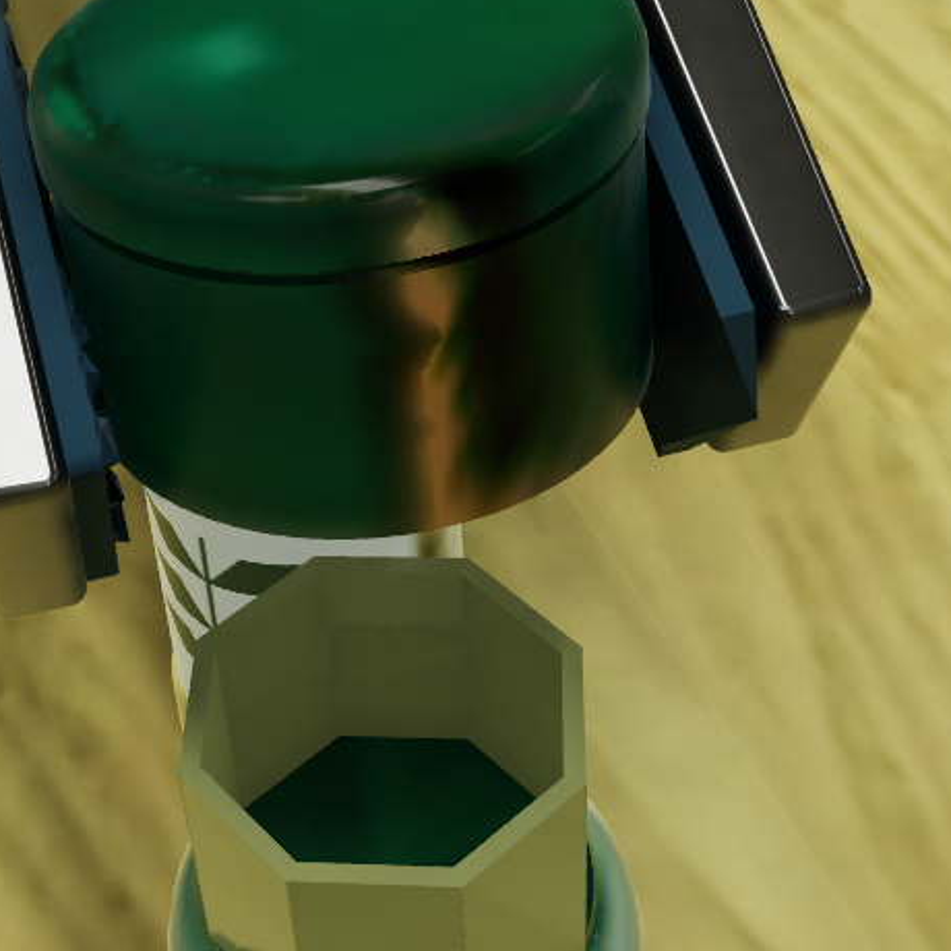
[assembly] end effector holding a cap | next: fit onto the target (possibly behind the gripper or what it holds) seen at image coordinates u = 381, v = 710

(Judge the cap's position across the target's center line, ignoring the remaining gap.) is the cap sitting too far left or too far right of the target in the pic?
too far right

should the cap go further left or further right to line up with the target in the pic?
further left

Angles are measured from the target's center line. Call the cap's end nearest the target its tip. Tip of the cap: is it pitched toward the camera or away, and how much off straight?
Toward, 9°

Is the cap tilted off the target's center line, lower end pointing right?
yes

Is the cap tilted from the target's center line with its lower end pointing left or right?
right

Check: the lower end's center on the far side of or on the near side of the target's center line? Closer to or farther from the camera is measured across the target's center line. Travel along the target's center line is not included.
far side

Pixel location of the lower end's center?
[369, 363]

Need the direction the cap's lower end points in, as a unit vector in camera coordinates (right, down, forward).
[0.14, 0.85, 0.51]

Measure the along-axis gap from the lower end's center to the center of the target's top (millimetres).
27.1 mm

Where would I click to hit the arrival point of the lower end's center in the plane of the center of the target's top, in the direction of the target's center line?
[391, 642]

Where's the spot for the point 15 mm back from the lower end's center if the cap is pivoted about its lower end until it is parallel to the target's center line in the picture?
[354, 175]
